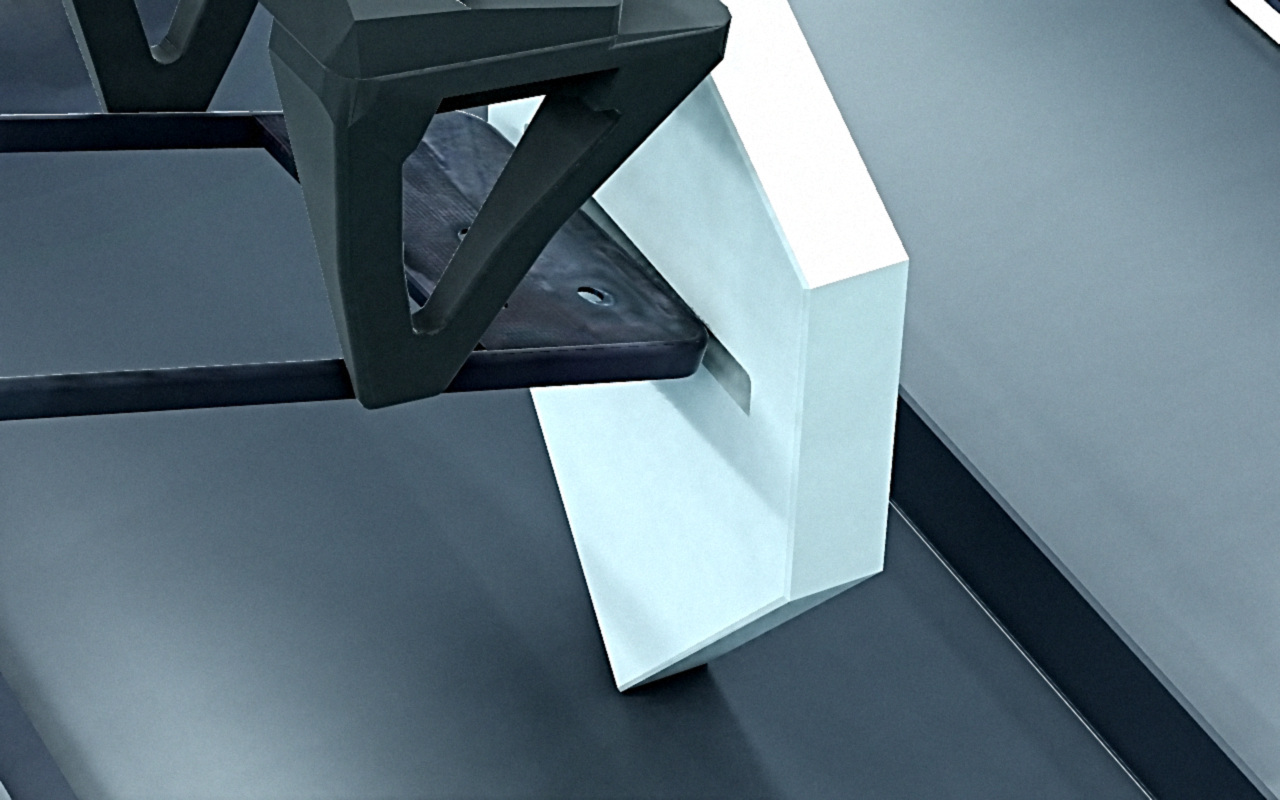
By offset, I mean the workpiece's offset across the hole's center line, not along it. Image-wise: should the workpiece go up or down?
Down
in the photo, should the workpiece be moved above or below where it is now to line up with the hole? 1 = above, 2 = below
2
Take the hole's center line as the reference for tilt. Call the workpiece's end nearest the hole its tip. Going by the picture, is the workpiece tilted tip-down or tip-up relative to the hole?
tip-down
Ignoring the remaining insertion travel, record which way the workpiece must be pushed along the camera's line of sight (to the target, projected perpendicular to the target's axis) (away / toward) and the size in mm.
Toward, 4 mm
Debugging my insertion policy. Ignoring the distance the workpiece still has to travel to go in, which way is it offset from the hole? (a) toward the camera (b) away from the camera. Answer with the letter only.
b
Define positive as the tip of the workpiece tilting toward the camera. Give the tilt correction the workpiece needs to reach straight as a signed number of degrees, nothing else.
16
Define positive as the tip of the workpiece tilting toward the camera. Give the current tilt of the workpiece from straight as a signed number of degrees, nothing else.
-16
